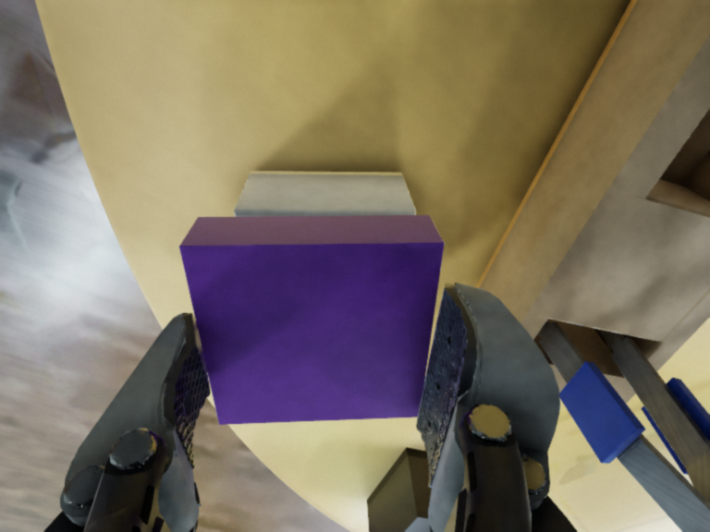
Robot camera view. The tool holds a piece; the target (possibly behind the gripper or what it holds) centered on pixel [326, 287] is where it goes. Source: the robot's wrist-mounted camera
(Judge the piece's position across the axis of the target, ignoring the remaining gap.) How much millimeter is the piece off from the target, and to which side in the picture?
2.5 mm to the left

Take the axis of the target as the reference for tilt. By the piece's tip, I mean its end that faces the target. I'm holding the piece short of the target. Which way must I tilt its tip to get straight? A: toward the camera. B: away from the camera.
A

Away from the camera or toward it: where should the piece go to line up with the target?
Away from it

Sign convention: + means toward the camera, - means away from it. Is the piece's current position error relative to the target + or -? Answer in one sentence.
The error is +.
